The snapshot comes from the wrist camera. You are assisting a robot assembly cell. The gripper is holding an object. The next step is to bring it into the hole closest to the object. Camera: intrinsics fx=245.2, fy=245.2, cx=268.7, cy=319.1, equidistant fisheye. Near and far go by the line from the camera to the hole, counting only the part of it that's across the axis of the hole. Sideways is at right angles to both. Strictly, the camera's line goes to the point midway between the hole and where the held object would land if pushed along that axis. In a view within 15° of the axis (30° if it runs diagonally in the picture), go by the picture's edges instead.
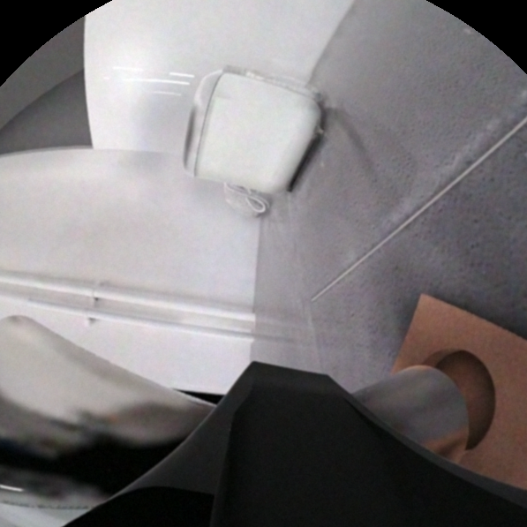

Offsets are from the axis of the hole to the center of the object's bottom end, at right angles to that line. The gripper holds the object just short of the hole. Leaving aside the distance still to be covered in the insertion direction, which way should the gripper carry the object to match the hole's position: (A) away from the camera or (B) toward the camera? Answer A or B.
A
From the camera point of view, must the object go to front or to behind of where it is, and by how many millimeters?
To behind, 1 mm
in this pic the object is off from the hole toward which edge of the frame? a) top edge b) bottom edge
b
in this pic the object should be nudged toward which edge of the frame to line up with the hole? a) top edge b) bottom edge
a
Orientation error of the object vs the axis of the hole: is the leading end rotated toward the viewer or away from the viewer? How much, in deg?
Toward, 1°
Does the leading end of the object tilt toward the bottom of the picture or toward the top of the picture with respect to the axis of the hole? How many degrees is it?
Up, 1°
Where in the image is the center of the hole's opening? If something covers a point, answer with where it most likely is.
[446, 403]
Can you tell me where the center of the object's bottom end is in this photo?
[415, 426]
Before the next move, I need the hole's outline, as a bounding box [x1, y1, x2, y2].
[407, 348, 495, 457]
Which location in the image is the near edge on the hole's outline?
[494, 389]
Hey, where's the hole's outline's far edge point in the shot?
[407, 412]
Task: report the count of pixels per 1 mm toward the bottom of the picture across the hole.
2.4
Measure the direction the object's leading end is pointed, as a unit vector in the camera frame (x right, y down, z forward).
[0.95, 0.12, 0.28]
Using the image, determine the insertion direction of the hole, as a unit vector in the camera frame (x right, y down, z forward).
[0.95, 0.15, 0.29]
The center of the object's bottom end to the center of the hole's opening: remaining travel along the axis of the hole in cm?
2.5 cm
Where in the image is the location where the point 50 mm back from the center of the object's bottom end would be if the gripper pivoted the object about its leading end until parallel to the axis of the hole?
[274, 442]
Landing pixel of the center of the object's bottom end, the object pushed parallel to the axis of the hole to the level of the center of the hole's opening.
[451, 418]
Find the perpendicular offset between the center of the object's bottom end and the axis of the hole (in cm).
0.7 cm
